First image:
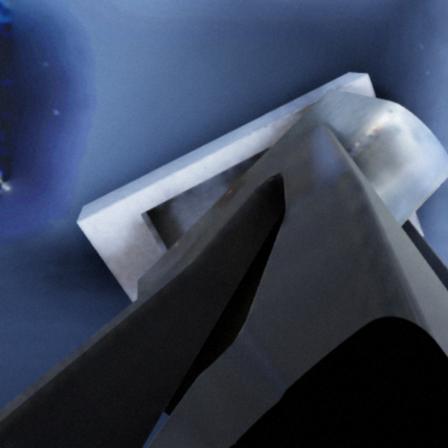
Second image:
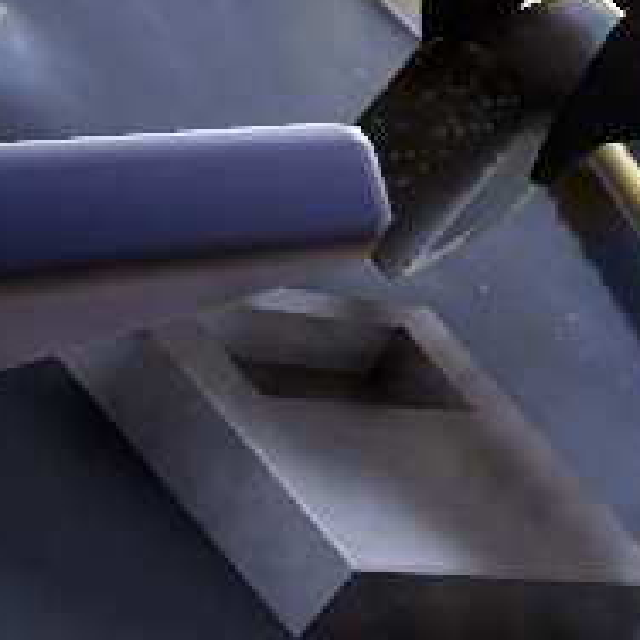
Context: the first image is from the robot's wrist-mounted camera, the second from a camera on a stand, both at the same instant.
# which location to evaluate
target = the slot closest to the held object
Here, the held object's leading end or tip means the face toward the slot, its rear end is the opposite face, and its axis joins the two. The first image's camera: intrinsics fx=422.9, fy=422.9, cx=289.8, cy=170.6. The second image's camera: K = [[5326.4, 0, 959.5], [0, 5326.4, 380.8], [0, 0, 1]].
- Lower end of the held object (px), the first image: [261, 210]
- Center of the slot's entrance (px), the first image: [254, 192]
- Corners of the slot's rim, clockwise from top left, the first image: [137, 215], [332, 113], [355, 171], [173, 272]
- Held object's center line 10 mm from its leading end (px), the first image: [272, 225]
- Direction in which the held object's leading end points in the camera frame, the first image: [-0.31, -0.26, 0.92]
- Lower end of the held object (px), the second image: [411, 207]
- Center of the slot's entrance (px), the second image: [335, 359]
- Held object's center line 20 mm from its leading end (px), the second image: [493, 111]
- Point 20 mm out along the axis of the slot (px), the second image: [416, 264]
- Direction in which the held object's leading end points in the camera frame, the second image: [-0.64, 0.72, 0.27]
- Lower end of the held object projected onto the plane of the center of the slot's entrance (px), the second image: [305, 334]
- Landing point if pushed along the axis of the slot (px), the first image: [239, 181]

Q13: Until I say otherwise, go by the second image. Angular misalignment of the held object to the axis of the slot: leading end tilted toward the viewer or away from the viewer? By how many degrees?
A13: 1 degree away

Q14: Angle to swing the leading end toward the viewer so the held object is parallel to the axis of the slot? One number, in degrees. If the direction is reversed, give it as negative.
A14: 1

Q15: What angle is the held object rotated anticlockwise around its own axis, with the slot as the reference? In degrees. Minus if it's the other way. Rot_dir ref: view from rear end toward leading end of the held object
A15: 18

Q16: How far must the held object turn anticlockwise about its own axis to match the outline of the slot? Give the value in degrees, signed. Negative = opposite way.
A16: -18

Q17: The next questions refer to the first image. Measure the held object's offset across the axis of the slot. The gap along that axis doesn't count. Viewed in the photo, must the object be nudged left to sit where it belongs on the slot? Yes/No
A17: No
